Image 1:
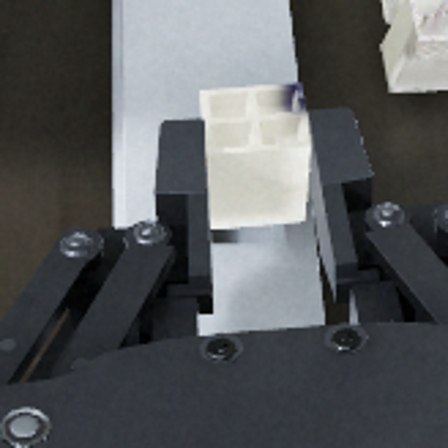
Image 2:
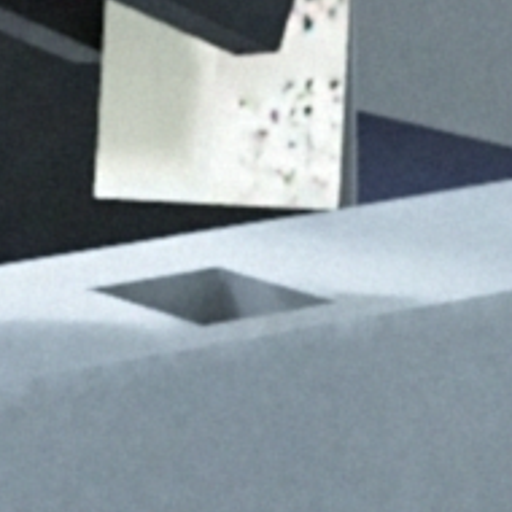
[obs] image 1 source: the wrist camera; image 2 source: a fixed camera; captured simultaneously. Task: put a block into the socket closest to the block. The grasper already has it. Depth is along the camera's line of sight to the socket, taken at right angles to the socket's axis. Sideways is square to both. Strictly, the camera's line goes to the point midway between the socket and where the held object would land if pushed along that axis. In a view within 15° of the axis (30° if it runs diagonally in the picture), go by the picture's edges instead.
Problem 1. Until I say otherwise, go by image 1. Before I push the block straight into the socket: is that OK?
No. Tilt the block's top 11° to the right and 6° nearer to the camera, pivoting on its lower end. Shift the block 2 mm to the left. Then guide it straight in.
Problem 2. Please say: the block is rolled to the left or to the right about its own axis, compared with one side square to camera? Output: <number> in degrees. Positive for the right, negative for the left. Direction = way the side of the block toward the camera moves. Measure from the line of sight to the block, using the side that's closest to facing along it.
+8
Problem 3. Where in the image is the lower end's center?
[252, 194]
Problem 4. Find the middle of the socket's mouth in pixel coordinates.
[236, 209]
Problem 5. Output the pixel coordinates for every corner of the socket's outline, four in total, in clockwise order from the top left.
[187, 176], [279, 176], [286, 243], [190, 244]
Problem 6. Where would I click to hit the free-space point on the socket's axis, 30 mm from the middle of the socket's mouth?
[264, 143]
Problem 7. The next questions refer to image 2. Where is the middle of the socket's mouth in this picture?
[210, 295]
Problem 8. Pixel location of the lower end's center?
[215, 202]
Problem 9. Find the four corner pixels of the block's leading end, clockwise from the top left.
[92, 195], [212, 201], [340, 209], [218, 202]
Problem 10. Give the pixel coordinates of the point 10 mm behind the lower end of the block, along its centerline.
[222, 85]
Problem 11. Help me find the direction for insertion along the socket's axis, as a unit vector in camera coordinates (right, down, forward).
[0.01, 0.97, 0.24]
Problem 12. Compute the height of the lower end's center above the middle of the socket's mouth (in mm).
9
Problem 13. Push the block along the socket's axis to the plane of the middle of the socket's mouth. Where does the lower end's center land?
[217, 299]
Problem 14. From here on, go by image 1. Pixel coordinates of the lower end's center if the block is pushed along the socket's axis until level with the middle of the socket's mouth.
[244, 211]
